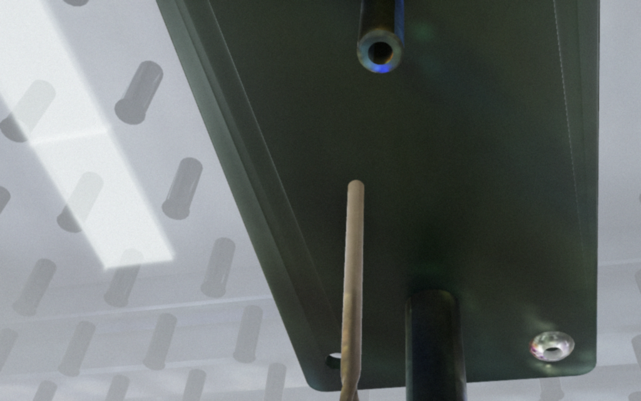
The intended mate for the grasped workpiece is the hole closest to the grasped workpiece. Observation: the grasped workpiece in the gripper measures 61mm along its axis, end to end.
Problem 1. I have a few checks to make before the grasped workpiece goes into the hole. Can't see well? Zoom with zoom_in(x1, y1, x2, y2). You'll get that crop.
zoom_in(200, 0, 600, 400)
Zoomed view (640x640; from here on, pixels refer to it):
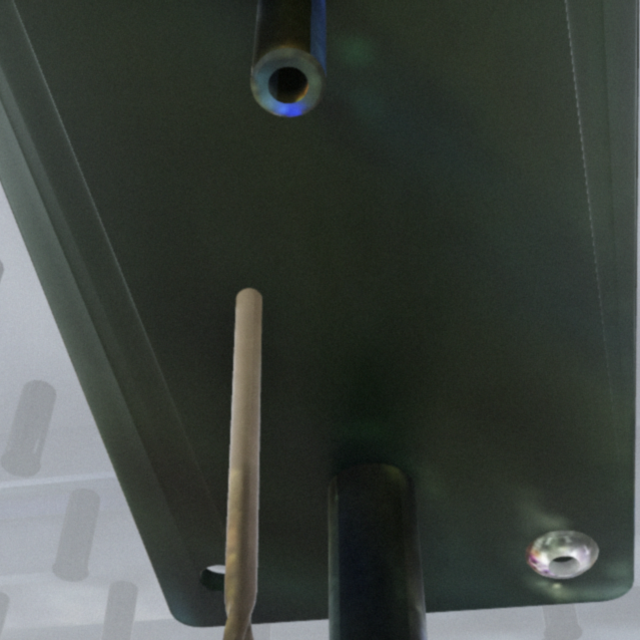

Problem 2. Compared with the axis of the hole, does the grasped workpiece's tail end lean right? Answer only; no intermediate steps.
yes

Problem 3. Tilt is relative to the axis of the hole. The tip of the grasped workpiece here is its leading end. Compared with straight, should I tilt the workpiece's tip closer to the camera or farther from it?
Farther from the camera.

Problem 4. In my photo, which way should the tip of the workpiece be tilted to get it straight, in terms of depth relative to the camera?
Away from the camera

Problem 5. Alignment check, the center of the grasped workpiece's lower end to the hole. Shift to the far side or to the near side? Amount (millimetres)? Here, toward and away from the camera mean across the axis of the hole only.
near side, 5 mm

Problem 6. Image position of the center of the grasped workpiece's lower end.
(249, 296)

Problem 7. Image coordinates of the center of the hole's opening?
(288, 85)

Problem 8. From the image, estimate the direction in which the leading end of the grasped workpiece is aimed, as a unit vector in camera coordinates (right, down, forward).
[0.05, -0.69, 0.73]

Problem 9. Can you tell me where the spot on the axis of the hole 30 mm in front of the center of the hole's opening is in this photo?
(278, 295)

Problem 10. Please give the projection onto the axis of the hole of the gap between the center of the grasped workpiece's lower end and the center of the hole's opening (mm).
24 mm

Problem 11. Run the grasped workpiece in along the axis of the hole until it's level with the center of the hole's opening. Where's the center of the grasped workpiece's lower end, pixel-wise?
(261, 135)

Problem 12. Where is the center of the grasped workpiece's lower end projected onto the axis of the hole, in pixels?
(280, 241)

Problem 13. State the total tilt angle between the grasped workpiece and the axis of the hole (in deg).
3.5°
